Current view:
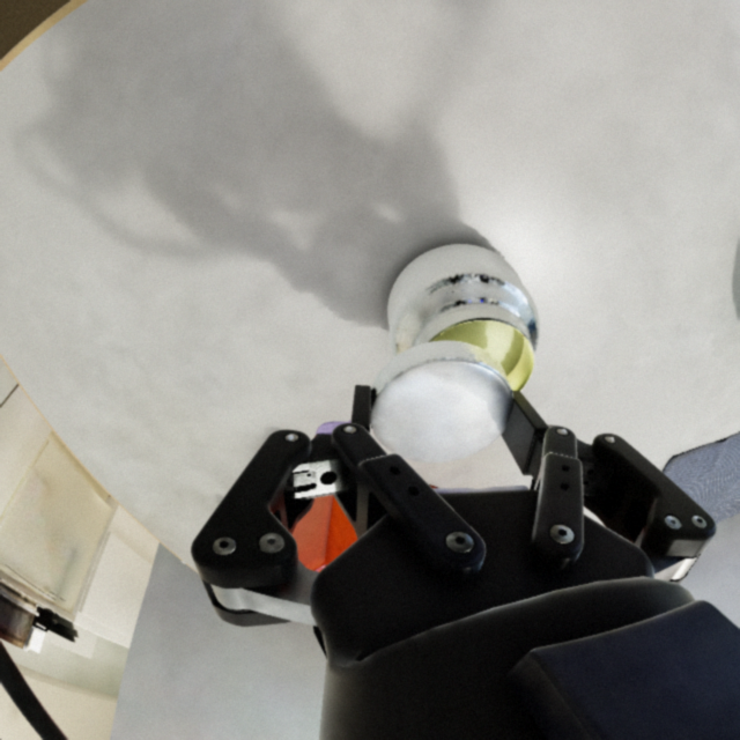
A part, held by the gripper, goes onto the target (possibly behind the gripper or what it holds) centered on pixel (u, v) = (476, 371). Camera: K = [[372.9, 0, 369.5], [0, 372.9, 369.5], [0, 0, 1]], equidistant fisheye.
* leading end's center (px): [439, 398]
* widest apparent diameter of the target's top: 122 px
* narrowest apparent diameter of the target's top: 94 px
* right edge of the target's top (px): [535, 357]
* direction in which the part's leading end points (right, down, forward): [0.02, -0.61, 0.79]
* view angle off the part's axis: 43 degrees
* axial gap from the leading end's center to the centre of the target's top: 9.3 mm
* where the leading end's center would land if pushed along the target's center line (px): [437, 385]
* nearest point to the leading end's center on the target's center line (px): [480, 384]
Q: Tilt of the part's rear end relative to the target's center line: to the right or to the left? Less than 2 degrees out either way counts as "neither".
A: neither
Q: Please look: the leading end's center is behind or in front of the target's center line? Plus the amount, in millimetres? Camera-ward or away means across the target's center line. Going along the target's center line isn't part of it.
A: behind, 3.0 mm
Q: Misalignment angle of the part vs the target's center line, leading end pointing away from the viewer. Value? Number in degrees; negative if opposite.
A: 1
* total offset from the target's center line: 19.5 mm
